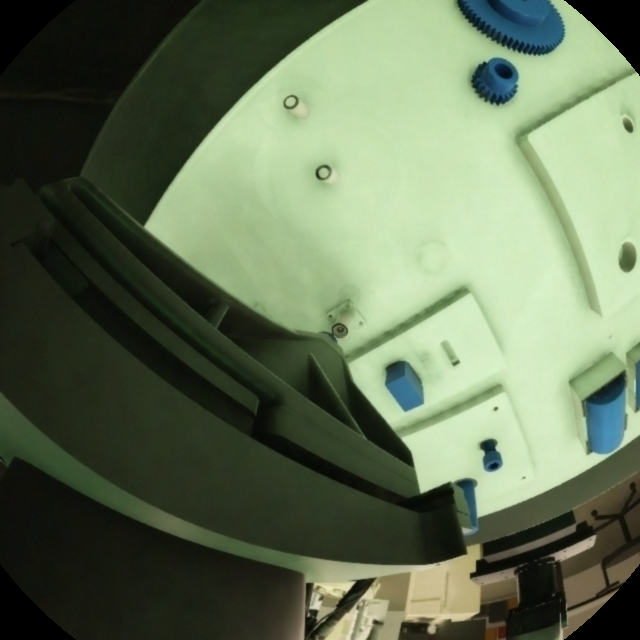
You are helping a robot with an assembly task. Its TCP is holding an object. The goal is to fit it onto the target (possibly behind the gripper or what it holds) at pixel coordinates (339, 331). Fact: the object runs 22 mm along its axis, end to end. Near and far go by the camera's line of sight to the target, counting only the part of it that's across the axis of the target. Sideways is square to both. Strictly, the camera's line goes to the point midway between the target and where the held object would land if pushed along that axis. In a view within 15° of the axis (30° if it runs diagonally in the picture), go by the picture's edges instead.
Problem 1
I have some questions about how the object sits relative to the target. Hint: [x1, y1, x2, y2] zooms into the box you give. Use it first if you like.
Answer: [290, 290, 390, 390]
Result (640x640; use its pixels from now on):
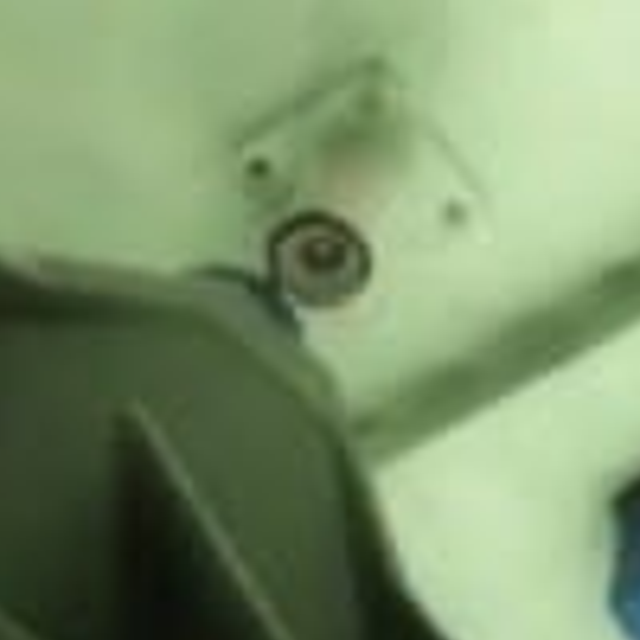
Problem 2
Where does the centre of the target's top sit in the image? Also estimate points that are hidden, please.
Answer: (318, 263)
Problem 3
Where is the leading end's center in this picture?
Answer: (220, 347)
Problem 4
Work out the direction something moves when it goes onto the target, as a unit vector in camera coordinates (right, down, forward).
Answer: [0.28, -0.38, 0.88]
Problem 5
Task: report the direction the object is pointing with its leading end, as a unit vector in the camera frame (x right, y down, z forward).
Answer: [0.24, -0.28, 0.93]
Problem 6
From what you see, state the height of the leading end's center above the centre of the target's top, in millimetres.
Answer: 3
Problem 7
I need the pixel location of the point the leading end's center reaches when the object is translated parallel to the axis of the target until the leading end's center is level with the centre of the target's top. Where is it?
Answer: (229, 332)
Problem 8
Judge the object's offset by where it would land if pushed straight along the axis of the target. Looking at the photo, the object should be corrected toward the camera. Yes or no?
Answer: Yes
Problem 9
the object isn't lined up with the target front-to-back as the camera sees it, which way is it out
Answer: back, away from the camera
